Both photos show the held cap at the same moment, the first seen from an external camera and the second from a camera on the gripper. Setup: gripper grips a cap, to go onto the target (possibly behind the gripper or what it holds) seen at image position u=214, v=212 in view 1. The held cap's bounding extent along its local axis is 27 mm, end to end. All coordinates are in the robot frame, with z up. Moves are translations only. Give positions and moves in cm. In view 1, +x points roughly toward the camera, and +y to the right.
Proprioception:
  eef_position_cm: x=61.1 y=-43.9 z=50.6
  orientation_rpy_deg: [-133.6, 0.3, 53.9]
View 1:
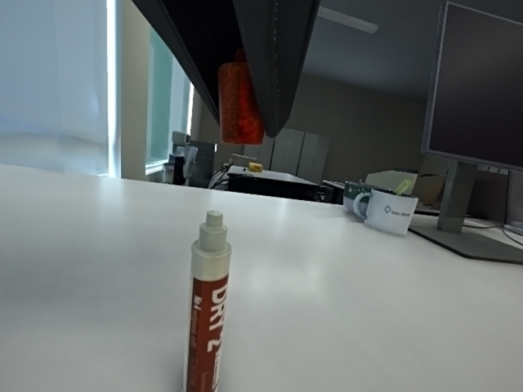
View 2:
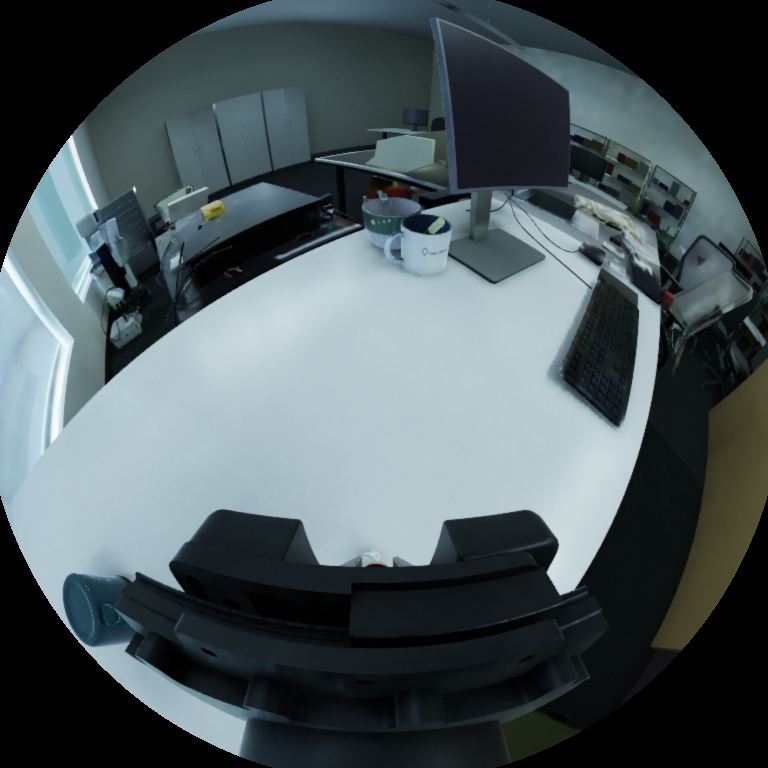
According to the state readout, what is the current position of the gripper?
x=61.1 y=-43.9 z=50.6
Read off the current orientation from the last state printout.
[-133.6, 0.3, 53.9]
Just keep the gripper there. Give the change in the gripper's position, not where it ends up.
x=0.0 y=0.0 z=0.0
